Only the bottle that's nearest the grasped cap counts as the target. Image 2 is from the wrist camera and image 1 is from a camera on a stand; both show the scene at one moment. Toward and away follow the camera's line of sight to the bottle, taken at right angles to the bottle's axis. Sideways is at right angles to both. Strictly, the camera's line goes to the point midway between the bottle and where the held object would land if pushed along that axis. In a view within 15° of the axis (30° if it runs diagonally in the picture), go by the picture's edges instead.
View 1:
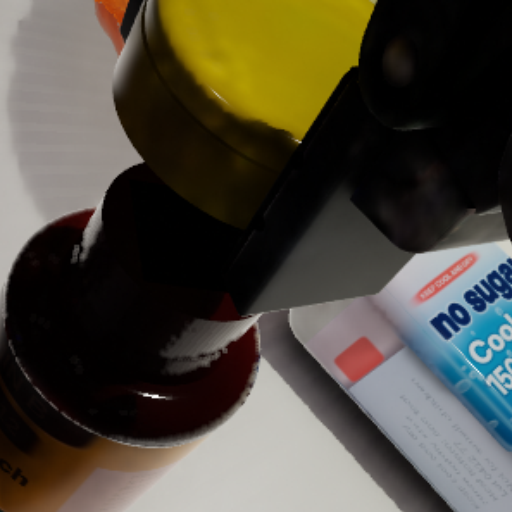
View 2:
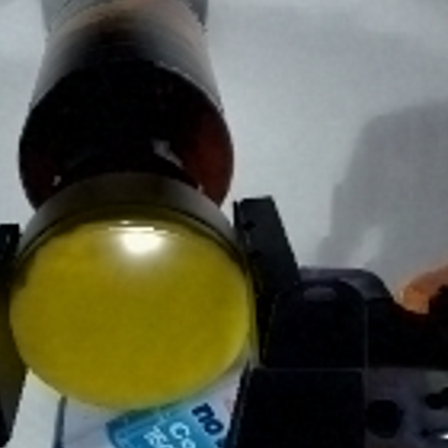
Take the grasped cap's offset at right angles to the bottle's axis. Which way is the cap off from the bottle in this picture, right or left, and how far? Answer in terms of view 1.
Left, 3.7 mm

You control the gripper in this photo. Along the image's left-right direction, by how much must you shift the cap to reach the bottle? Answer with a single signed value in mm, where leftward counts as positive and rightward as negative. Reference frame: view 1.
-3.7 mm
